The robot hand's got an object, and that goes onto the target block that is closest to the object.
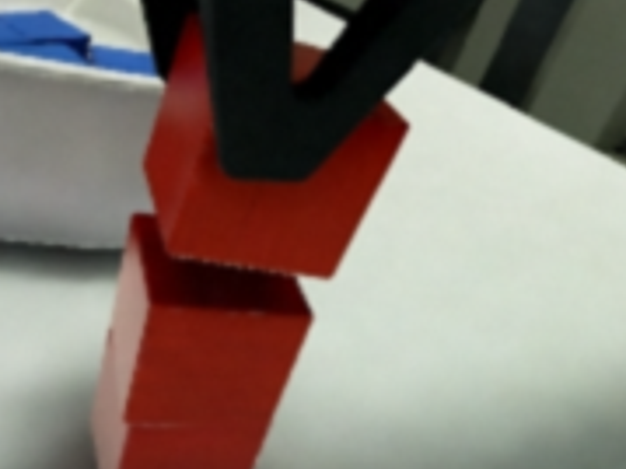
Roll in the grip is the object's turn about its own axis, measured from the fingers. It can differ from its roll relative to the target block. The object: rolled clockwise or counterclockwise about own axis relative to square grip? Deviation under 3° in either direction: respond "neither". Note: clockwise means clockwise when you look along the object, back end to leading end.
Clockwise
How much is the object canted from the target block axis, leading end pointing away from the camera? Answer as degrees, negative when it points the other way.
-2
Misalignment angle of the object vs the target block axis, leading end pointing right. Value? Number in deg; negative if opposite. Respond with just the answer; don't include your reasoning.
-5
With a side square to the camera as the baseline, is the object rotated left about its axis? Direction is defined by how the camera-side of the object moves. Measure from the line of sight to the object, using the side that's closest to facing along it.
No
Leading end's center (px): [231, 221]
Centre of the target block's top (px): [219, 259]
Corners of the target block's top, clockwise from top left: [131, 209], [274, 224], [318, 316], [150, 304]
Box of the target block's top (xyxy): [131, 209, 318, 316]
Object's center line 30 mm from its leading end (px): [292, 69]
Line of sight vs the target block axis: 58°
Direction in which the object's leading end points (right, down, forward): [-0.31, 0.77, 0.56]
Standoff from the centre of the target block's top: 9.0 mm
